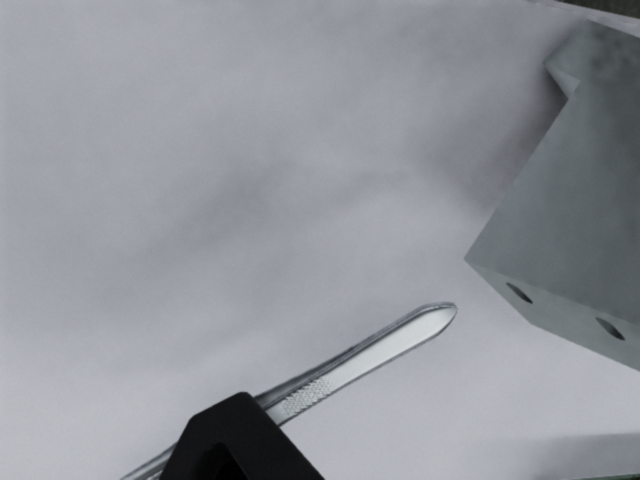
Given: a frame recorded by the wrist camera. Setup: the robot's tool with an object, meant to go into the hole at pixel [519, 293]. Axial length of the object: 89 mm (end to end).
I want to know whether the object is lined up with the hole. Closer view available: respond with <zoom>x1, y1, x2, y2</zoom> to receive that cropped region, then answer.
<zoom>320, 200, 590, 470</zoom>
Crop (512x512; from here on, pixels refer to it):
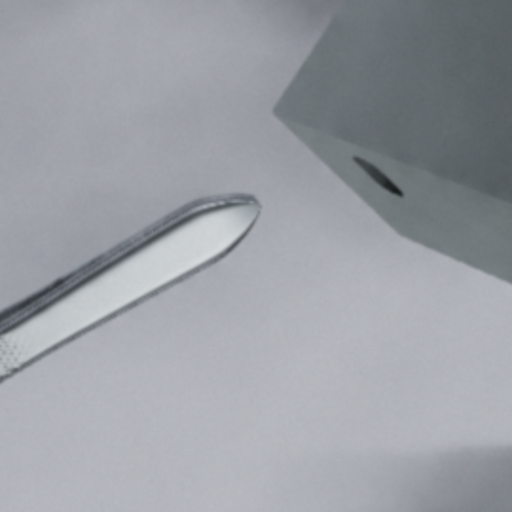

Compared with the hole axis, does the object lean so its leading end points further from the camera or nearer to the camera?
Nearer

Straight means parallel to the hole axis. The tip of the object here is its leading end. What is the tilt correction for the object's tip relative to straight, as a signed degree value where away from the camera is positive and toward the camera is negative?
+3.8°

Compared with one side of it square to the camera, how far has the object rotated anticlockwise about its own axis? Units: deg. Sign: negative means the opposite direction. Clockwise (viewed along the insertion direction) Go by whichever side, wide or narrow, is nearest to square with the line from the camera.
-31.4

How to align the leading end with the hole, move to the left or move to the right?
Right

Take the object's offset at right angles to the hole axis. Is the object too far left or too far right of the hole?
left
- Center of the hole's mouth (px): (378, 176)
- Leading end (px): (257, 201)
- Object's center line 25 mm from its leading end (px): (63, 310)
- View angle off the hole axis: 77.9 deg
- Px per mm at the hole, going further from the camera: 1.9
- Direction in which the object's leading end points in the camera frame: [0.86, -0.50, -0.05]
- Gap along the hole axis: 9.9 mm
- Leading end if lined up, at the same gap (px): (330, 250)
